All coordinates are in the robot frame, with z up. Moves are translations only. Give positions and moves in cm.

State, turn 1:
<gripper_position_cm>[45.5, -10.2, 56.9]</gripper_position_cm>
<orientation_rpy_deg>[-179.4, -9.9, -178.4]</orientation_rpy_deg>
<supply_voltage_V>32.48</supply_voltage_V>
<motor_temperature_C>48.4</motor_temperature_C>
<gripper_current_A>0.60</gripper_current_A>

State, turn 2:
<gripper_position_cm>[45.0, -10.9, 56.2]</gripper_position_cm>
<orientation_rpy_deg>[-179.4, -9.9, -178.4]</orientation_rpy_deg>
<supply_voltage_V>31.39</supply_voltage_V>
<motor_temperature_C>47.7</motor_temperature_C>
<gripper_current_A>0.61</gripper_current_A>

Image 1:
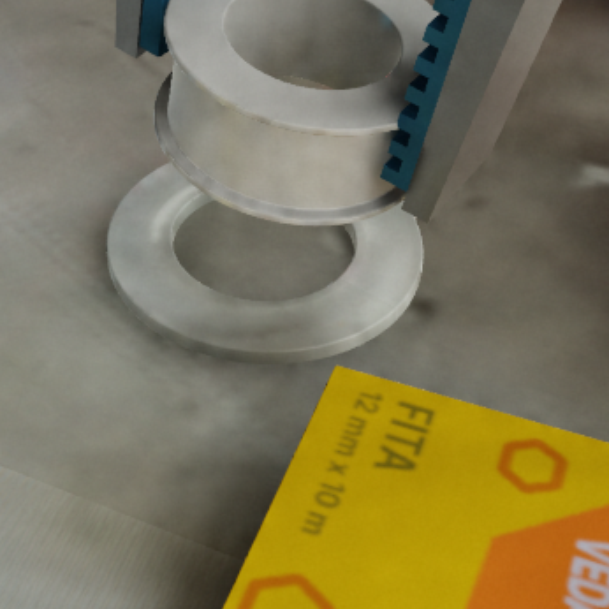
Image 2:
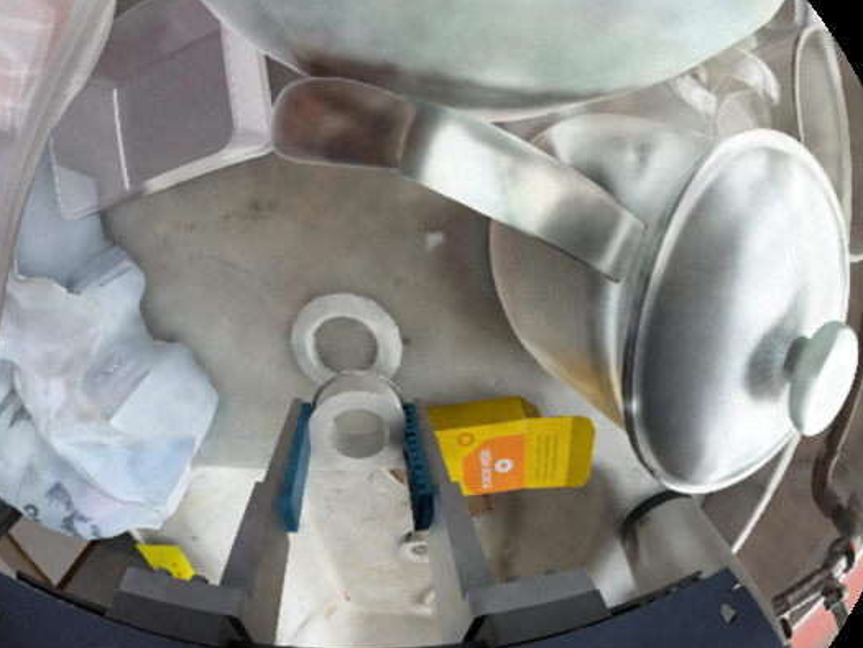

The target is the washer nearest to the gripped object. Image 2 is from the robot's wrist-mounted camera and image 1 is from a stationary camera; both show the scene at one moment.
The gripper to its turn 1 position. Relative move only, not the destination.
[0.5, 0.7, 0.7]

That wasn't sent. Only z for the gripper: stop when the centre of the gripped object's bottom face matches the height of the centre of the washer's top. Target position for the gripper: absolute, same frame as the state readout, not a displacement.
[45.0, -10.9, 52.9]
